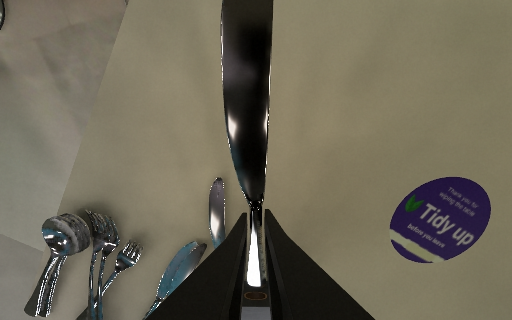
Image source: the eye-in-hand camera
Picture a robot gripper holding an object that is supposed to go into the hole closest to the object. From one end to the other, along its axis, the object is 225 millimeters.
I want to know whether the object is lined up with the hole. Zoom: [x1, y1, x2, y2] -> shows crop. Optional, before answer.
[200, 220, 300, 320]
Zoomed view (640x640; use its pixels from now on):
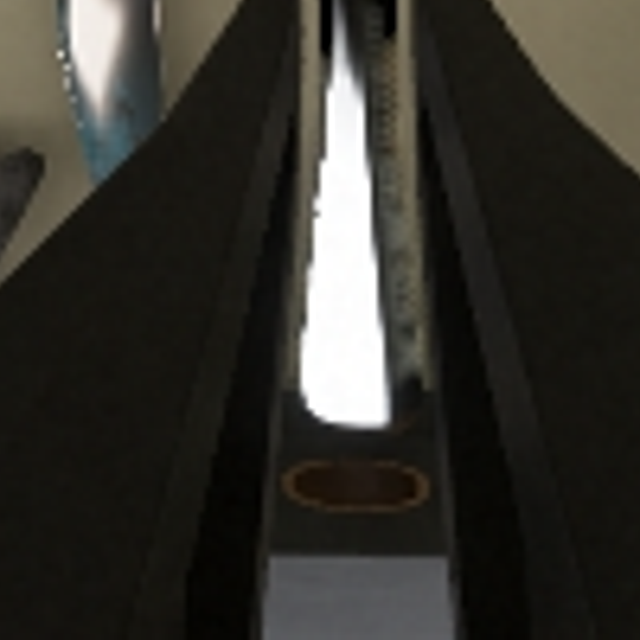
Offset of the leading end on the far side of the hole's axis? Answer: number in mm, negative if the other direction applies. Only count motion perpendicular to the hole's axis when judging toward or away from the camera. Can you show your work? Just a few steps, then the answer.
Leading end at [359, 428], hole at [355, 484]
Gap along the axis ≈ 7.6 mm
Pushed straight in, it lands at [360, 449]
Its miss has a component of 34.6 px away from the camera
Scale that way ≈ 7.82 px/mm
Offset = 34.6 / 7.82 = 4.4 mm
So: 4.4
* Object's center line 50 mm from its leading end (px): [358, 257]
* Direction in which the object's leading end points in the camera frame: [0.00, 0.85, 0.53]
